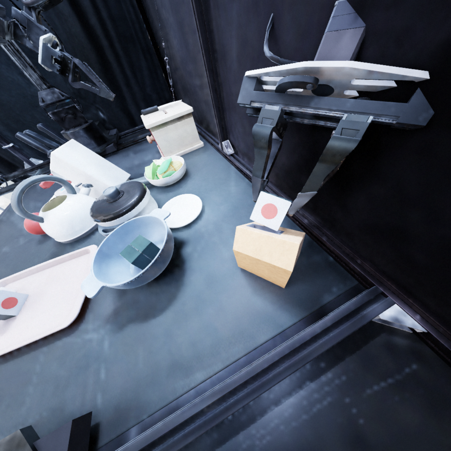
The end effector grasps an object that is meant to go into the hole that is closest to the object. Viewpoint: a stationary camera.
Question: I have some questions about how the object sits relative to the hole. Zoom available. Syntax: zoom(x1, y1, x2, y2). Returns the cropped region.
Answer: zoom(220, 180, 320, 280)
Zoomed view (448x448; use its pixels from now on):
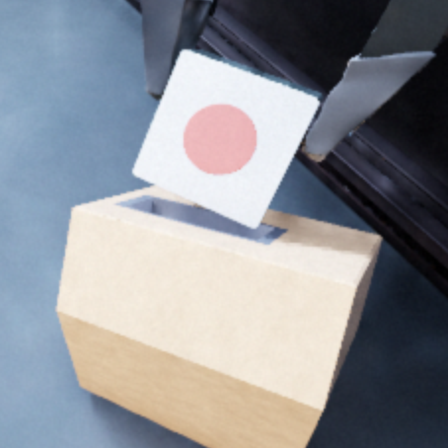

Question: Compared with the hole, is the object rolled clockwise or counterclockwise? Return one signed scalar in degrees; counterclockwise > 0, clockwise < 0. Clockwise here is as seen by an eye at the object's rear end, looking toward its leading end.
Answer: +8

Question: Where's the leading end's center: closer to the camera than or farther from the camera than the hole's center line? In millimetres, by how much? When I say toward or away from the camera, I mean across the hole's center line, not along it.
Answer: Unclear from this view: somewhere between 8.0 mm closer and 4.0 mm farther. I'd look again from closer, or from another side.

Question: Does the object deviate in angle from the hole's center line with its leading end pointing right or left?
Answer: Left

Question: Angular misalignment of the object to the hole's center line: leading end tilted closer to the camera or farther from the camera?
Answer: Farther

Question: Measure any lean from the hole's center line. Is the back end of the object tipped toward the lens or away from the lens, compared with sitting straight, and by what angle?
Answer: Toward the lens, 5°

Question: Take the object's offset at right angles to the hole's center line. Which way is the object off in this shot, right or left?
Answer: It's off to the left.

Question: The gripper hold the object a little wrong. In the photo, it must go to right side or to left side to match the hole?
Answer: Right side

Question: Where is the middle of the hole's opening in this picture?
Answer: (200, 216)

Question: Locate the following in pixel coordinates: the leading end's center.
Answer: (199, 194)

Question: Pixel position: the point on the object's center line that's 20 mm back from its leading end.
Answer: (228, 127)

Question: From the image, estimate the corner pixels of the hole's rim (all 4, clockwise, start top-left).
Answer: (124, 206), (154, 197), (275, 227), (256, 241)

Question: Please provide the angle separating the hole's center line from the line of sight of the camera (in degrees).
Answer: 78

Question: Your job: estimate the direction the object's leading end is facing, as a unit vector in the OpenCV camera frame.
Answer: [-0.30, 0.88, 0.36]

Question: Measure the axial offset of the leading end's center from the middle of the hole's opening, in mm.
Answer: 6.3

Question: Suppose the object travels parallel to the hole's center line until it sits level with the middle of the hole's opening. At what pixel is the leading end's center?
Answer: (194, 215)

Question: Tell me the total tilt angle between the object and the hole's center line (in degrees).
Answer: 13
